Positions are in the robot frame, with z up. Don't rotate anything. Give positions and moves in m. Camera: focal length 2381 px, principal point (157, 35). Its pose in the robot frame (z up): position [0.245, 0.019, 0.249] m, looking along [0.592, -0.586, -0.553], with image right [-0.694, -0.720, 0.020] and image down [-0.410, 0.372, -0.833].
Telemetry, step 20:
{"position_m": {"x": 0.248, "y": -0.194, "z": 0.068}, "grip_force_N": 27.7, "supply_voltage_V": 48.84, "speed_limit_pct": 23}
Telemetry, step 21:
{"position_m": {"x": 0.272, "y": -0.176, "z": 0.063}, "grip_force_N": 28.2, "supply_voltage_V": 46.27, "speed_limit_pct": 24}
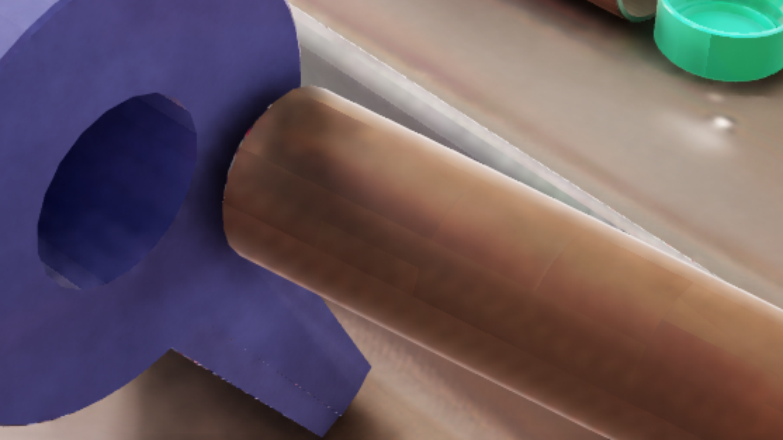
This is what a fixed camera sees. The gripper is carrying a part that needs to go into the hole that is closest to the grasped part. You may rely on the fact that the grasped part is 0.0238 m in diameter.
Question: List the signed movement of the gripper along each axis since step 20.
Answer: {"x": 0.024, "y": 0.018, "z": -0.005}
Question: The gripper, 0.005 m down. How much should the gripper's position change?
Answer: {"x": 0.000, "y": 0.000, "z": -0.005}
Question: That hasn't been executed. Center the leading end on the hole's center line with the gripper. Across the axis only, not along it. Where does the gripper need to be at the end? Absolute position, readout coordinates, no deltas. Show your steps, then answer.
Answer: Now at {"x": 0.272, "y": -0.176, "z": 0.063}
Move by {"x": 0.000, "y": 0.024, "z": 0.007}
x: 0.272 + 0.000 = 0.272
y: -0.176 + 0.024 = -0.152
z: 0.063 + 0.007 = 0.070
Answer: {"x": 0.272, "y": -0.152, "z": 0.070}
